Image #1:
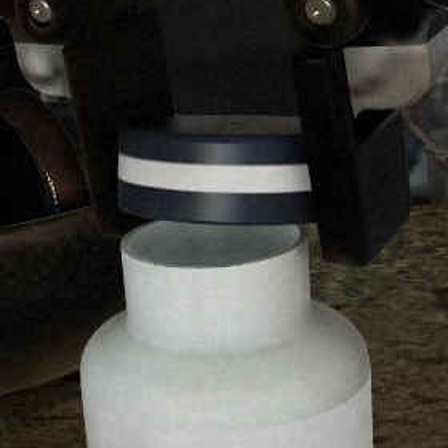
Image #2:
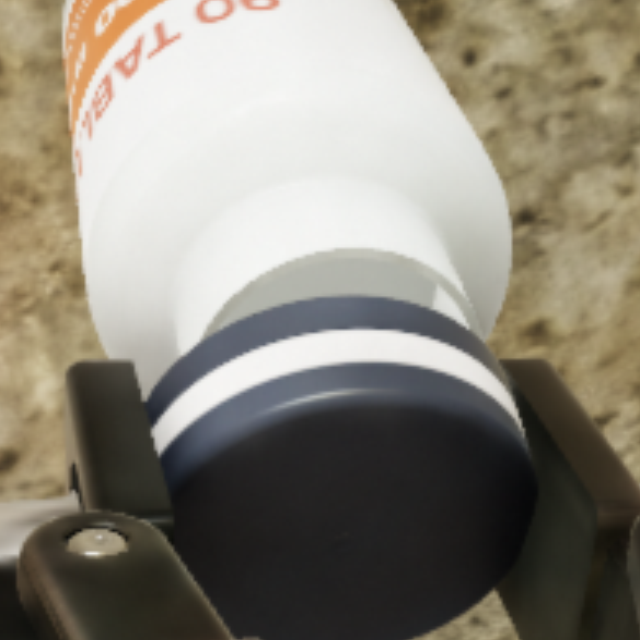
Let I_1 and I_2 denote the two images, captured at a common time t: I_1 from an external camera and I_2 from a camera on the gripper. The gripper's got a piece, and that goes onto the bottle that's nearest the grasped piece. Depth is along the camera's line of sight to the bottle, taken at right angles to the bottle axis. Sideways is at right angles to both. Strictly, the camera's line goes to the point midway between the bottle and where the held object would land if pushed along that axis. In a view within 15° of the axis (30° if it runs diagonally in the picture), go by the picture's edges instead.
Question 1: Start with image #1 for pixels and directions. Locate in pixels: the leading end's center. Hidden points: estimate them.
[233, 207]
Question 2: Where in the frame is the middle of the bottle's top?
[212, 237]
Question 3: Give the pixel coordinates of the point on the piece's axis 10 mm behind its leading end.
[234, 149]
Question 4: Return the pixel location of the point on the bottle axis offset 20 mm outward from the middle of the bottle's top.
[204, 124]
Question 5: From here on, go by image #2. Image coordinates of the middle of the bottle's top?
[338, 380]
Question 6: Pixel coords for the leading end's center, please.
[323, 438]
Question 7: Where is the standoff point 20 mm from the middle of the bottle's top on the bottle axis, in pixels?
[375, 497]
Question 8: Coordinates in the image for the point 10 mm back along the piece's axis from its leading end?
[337, 510]
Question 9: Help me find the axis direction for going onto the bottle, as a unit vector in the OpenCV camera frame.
[0.03, -0.46, 0.89]
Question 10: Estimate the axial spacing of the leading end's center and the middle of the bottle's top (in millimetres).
4.2 mm
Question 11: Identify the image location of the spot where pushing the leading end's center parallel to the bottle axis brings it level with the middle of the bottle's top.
[316, 415]
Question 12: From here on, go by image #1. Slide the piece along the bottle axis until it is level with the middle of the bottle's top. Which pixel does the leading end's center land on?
[234, 230]
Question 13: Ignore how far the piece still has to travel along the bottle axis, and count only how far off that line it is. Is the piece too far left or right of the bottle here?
right
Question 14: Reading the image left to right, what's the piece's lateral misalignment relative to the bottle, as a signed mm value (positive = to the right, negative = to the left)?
+3.8 mm
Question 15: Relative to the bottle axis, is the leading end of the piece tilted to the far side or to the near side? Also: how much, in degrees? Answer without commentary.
Near side, 8°
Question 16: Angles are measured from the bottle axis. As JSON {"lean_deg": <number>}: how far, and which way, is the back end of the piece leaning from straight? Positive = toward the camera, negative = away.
{"lean_deg": -8}
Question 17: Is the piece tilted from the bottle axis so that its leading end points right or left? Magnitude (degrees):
Left, 5°
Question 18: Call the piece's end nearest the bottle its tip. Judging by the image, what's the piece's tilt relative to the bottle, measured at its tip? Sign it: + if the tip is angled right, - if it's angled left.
-5°
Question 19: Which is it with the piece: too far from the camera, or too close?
Too far from the camera, 2.8 mm.
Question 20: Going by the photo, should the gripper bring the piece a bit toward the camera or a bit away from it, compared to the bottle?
A bit toward the camera, 2.8 mm.
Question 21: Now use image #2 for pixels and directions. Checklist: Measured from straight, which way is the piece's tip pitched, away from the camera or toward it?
The tip is pitched 9° toward the camera.
